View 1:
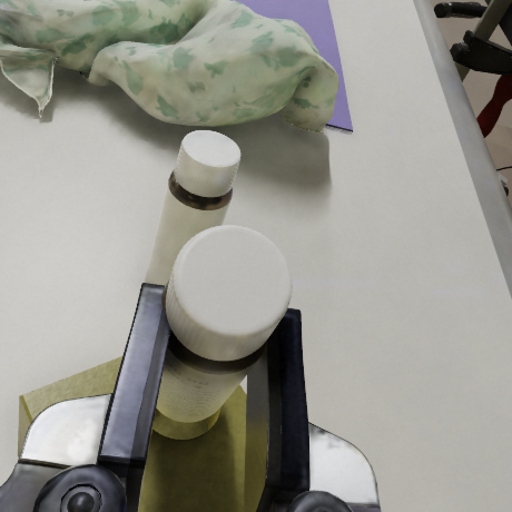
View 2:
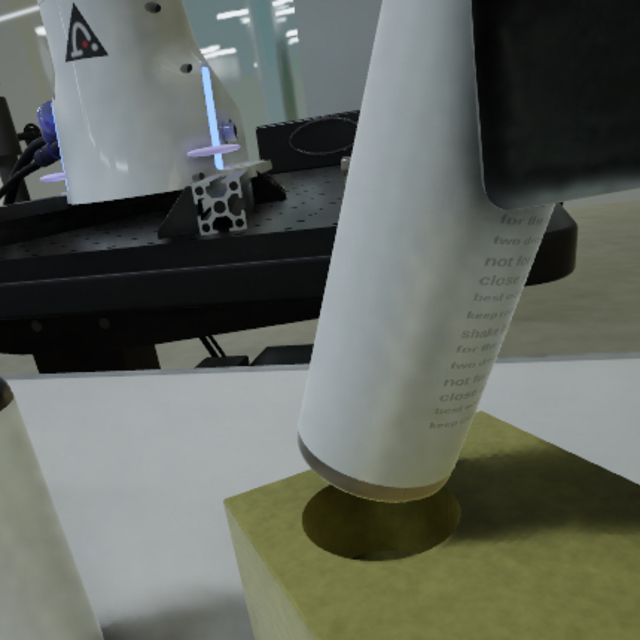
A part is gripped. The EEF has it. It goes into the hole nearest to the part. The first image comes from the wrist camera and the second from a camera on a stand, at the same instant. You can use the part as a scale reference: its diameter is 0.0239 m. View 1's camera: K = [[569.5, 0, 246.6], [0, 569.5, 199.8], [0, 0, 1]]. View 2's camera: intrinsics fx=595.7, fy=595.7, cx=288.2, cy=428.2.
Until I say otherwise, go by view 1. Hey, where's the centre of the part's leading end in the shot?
(187, 380)
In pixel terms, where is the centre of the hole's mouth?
(180, 398)
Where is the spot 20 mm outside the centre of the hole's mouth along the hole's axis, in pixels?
(194, 361)
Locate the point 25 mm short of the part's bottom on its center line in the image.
(198, 357)
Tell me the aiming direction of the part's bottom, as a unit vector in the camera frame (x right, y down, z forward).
[-0.19, 0.49, 0.85]
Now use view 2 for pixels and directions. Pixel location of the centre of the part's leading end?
(371, 457)
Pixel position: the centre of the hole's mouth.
(379, 511)
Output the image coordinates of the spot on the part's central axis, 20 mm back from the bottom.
(405, 337)
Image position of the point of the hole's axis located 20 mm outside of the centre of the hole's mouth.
(367, 395)
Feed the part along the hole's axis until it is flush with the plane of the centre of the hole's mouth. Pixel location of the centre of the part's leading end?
(376, 510)
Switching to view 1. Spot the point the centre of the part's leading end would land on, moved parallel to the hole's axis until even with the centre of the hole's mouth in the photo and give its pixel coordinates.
(181, 397)
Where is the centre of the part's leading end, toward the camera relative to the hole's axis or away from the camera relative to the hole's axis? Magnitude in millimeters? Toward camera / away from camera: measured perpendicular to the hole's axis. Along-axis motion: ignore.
away, 1 mm
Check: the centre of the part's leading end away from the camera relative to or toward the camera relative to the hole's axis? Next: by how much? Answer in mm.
away, 1 mm
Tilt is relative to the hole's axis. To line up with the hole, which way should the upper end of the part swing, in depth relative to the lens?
Away from the lens
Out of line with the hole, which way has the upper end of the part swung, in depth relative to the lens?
Toward the lens
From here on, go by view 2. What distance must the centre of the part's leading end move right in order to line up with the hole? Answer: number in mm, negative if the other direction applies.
0
